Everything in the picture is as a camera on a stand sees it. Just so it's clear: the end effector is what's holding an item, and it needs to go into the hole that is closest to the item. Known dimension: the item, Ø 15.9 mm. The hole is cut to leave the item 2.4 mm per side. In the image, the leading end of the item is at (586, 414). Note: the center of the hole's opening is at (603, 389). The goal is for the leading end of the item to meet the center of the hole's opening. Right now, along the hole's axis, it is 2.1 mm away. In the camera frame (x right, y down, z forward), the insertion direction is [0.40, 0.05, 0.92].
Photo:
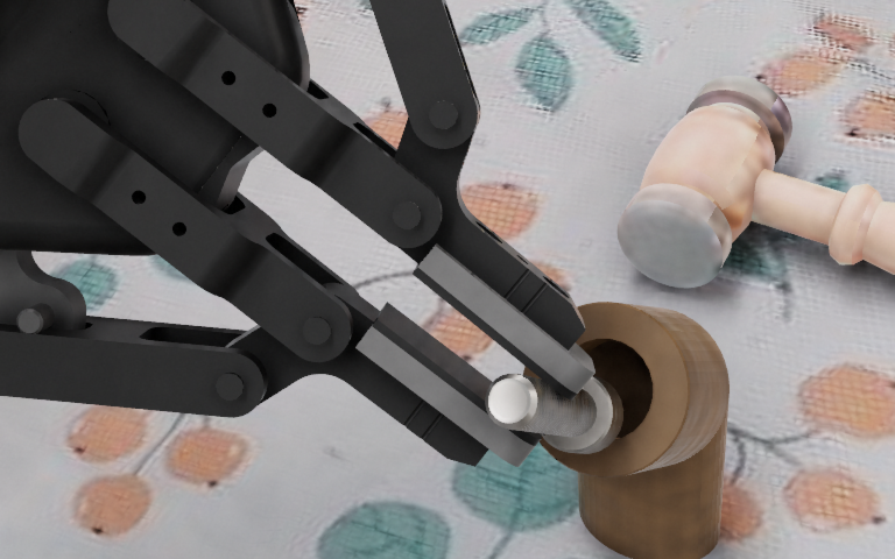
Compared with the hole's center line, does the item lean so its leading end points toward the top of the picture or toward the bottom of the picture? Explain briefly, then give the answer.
Leading end at (586, 414)
30 mm back along its center line: (542, 406)
If it were straight, that would be at (535, 419)
The difference has a component of 12.3 px toward the top of the picture
At about 5.44 px/mm, that's 12.3 / 5.44 = 2.3 mm
Its rear end leans asin(2.3 / 30) = 4° that way, so its leading end points toward the bottom of the picture
So: down
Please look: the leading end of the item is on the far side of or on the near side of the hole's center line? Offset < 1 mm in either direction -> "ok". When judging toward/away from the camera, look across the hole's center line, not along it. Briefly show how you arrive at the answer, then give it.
Leading end at (586, 414), hole at (603, 389)
Gap along the axis ≈ 2.1 mm
Pushed straight in, it lands at (589, 414)
Its miss has a component of 15.7 px to the far side
Scale that way ≈ 4.71 px/mm
Offset = 15.7 / 4.71 = 3.3 mm
So: far side
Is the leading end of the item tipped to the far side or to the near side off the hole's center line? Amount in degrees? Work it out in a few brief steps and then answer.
Leading end at (586, 414)
30 mm back along its center line: (542, 406)
If it were straight, that would be at (535, 419)
The difference has a component of 8.2 px to the near side
At about 5.1 px/mm, that's 8.2 / 5.1 = 1.6 mm
Its rear end leans asin(1.6 / 30) = 3° that way, so its leading end points to the far side
So: far side, 3°
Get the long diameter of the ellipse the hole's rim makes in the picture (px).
103 px
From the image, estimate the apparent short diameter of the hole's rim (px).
97 px
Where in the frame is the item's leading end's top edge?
(583, 375)
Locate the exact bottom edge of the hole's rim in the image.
(607, 440)
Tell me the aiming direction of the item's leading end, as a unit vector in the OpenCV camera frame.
[0.35, 0.13, 0.93]
